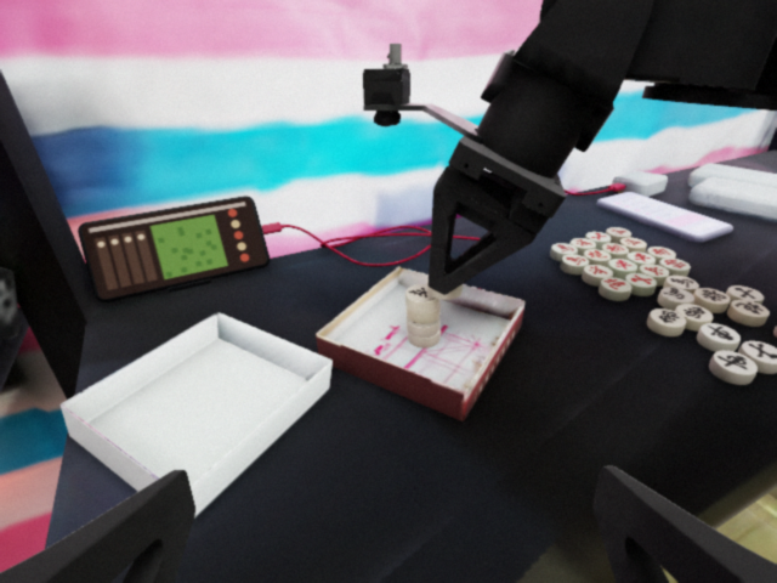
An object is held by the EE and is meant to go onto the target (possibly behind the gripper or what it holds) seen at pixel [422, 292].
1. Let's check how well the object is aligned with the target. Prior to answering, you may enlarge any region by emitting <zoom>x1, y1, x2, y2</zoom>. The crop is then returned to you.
<zoom>390, 210, 530, 350</zoom>
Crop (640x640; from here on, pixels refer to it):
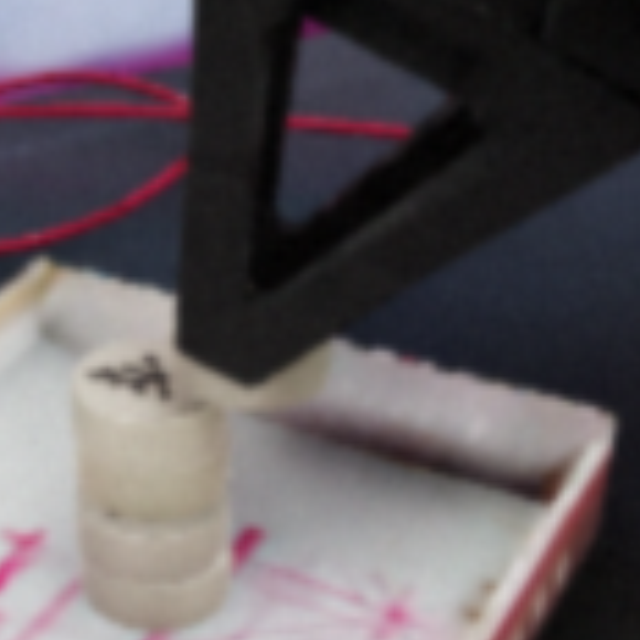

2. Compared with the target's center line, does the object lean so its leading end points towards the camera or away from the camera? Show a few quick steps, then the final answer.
If it were straight, the object would be seen about 58° from end-on
It's seen about 64° from end-on
Its top leans 64 - 58 = 6° away from the camera, so its leading end points towards the camera
Answer: towards

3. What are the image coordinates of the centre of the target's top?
[149, 377]

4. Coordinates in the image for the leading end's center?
[246, 375]

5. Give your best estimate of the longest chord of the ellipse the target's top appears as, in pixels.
159

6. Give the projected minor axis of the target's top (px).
84

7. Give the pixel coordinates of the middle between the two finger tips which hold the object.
[227, 332]

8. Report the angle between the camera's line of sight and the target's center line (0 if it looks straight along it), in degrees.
58

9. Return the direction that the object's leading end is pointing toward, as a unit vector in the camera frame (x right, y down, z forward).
[-0.01, 0.90, 0.43]

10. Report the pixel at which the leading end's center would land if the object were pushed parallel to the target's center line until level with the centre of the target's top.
[246, 391]
